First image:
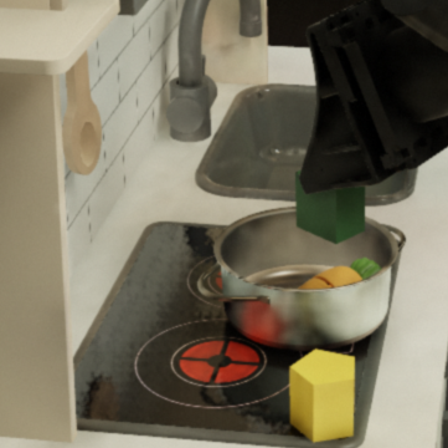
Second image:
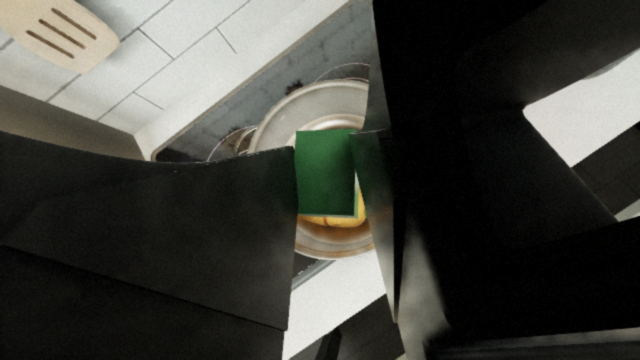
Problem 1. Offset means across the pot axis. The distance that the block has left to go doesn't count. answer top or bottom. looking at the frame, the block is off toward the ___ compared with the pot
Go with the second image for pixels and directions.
bottom
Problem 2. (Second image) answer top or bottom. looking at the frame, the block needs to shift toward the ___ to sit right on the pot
top
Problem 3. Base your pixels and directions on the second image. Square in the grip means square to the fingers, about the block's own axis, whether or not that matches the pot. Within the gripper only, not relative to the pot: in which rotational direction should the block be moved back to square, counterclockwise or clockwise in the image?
Counterclockwise
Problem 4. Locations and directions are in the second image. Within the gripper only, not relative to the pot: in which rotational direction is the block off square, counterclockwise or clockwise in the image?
Clockwise
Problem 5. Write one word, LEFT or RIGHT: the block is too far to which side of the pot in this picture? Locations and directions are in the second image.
RIGHT
